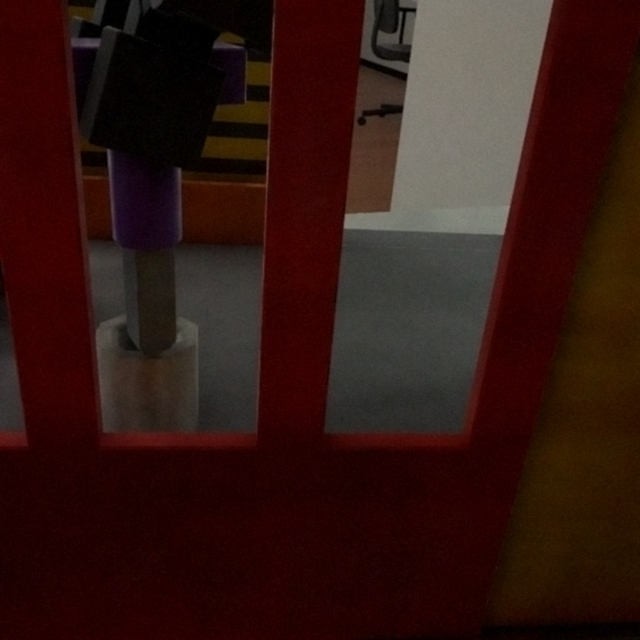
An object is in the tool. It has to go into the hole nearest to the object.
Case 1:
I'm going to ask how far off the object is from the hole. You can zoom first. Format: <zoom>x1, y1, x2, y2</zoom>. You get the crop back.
<zoom>0, 210, 270, 480</zoom>
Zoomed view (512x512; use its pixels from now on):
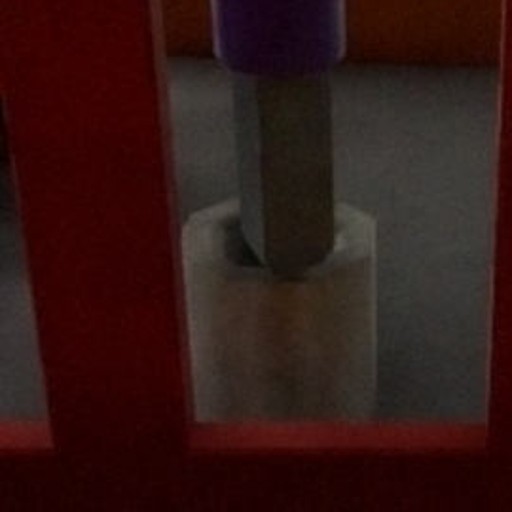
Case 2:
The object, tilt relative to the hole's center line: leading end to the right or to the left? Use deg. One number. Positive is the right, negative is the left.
0
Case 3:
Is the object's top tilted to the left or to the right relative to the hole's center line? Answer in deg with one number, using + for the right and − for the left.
0
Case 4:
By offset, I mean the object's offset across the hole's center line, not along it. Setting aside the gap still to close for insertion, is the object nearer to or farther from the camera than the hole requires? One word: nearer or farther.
nearer
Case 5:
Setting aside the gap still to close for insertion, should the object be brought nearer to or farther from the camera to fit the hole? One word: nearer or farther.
farther
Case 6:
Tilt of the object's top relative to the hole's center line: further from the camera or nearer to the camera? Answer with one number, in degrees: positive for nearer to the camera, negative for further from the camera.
0
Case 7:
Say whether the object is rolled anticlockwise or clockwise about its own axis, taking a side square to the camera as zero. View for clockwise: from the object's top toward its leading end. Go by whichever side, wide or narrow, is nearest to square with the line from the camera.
Anticlockwise
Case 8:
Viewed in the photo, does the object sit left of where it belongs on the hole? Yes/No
No
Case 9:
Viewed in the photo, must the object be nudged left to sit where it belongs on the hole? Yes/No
Yes
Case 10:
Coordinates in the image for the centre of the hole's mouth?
[278, 233]
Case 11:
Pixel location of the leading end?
[289, 260]
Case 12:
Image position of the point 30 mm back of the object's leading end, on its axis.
[278, 1]
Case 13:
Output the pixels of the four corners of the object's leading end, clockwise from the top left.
[248, 253], [306, 240], [329, 267], [270, 281]
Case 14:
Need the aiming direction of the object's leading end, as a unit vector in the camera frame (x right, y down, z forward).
[-0.07, 0.89, 0.45]
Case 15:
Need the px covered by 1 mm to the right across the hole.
8.7
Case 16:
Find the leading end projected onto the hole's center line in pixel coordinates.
[277, 220]
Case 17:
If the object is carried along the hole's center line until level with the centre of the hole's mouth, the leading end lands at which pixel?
[289, 274]
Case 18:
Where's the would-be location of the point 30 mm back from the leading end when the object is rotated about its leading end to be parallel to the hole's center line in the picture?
[278, 1]
